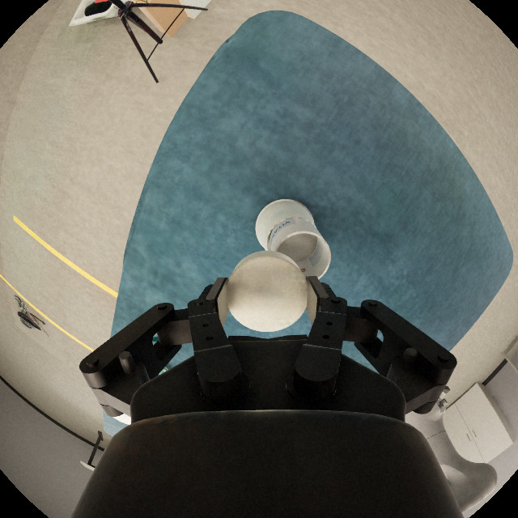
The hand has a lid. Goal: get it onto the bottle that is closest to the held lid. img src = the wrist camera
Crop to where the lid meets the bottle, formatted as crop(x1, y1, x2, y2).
crop(170, 170, 410, 410)
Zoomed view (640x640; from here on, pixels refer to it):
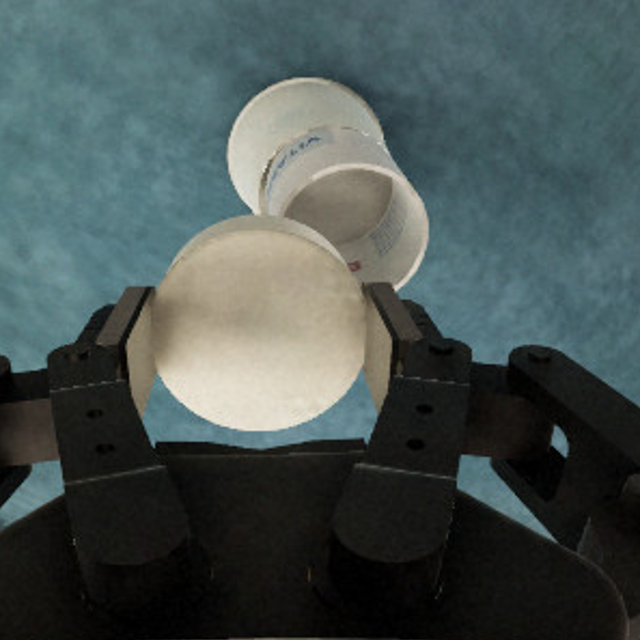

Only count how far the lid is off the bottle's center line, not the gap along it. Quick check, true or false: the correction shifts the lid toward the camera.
True

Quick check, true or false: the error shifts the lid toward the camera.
False

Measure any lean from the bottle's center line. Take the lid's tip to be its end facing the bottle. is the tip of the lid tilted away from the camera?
yes

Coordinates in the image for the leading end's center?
(258, 309)

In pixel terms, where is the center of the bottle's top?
(352, 239)

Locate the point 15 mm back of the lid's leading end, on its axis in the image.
(258, 332)

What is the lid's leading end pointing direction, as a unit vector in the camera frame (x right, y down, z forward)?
[0.03, -0.27, 0.96]

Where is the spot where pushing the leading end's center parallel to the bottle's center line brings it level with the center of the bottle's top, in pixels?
(256, 268)

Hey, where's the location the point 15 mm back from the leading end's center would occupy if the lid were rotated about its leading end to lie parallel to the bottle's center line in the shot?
(260, 340)
